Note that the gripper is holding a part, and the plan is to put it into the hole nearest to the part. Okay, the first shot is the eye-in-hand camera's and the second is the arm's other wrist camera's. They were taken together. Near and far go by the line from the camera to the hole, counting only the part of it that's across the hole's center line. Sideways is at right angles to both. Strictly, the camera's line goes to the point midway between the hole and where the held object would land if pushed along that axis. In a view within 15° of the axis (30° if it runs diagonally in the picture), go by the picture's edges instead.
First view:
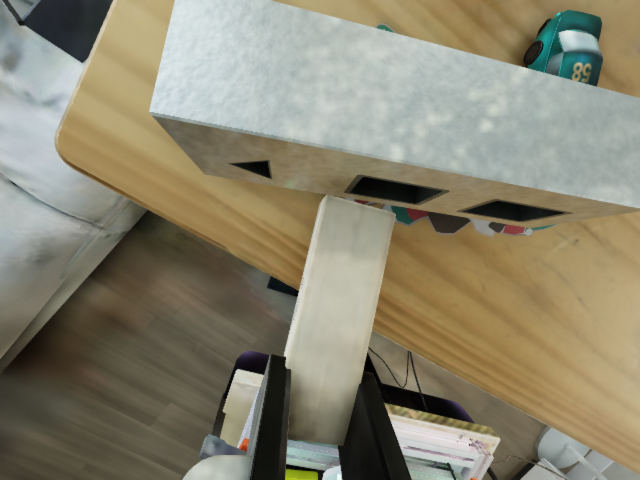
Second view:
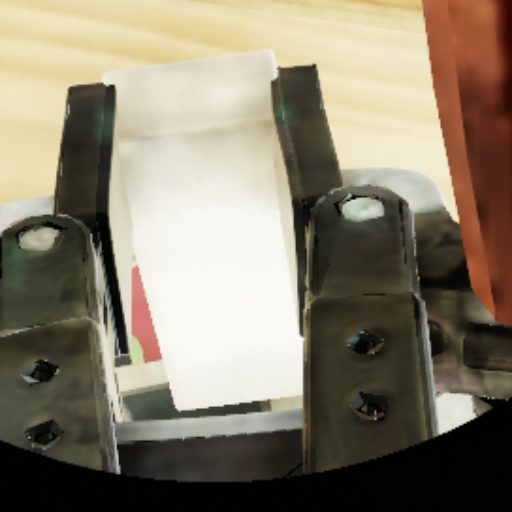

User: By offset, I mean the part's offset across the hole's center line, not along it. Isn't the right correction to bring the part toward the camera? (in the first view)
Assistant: Yes
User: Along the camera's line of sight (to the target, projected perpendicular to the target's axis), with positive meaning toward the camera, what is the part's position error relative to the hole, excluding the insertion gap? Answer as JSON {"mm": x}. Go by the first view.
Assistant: {"mm": -0.9}
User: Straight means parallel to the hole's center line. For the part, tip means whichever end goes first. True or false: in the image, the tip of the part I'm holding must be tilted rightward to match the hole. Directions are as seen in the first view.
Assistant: False
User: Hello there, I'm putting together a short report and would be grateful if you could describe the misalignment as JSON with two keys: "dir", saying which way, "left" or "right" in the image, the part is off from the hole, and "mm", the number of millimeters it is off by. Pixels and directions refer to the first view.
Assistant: {"dir": "left", "mm": 12.0}
